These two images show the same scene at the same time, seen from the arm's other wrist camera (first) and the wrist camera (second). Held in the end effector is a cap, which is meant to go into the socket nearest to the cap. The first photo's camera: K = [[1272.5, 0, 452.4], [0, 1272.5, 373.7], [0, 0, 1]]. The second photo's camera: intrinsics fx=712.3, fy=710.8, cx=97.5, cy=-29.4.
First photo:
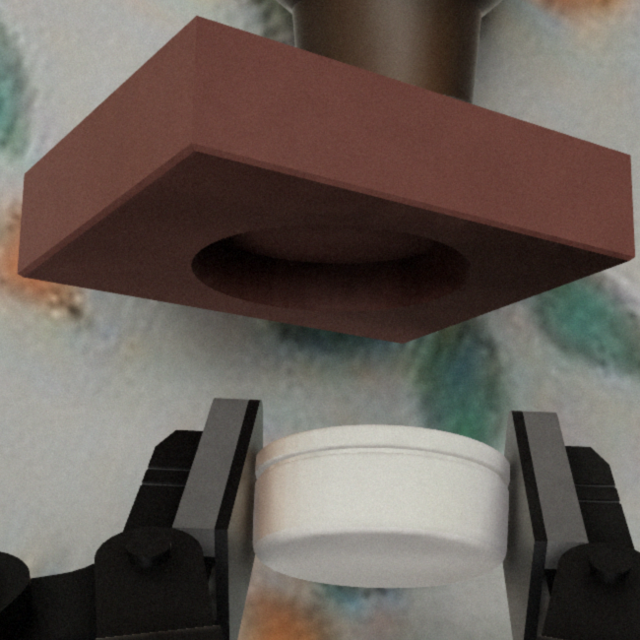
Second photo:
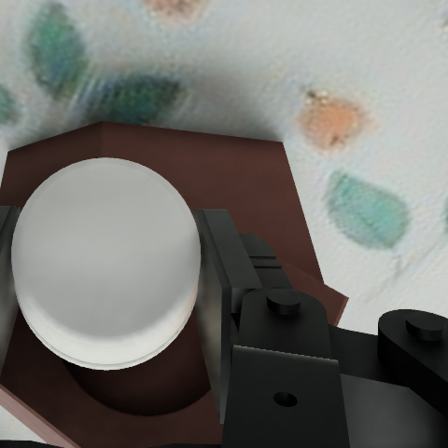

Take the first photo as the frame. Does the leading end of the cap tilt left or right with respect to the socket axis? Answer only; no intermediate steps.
right

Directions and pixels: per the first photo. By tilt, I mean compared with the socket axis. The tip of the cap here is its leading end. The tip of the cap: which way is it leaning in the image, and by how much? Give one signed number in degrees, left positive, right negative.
-2°

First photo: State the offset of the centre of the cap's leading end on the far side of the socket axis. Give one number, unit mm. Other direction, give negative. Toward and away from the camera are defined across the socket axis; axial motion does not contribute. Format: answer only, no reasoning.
-4

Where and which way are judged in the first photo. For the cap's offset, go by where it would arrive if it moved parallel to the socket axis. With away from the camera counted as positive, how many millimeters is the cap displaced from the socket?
-4 mm

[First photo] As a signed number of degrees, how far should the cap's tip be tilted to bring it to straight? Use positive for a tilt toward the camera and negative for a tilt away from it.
+9°

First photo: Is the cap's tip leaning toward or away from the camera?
It's leaning away from the camera.
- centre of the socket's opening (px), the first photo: (333, 272)
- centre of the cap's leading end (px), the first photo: (383, 466)
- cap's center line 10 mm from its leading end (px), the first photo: (380, 532)
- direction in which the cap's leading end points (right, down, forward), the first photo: [0.01, -0.93, 0.38]
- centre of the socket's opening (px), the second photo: (144, 313)
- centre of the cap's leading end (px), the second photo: (106, 267)
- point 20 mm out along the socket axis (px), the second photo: (143, 274)
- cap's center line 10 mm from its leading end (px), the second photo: (105, 251)
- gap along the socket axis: 31 mm
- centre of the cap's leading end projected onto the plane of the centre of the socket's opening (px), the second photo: (111, 329)
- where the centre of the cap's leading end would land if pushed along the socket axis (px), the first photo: (383, 265)

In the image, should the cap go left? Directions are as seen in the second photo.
No

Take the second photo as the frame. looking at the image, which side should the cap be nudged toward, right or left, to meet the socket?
right

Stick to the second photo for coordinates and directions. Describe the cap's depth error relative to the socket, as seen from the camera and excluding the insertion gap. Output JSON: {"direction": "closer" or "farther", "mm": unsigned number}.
{"direction": "closer", "mm": 3}

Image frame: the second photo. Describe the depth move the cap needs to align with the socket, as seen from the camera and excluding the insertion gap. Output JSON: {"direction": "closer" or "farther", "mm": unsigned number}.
{"direction": "farther", "mm": 3}
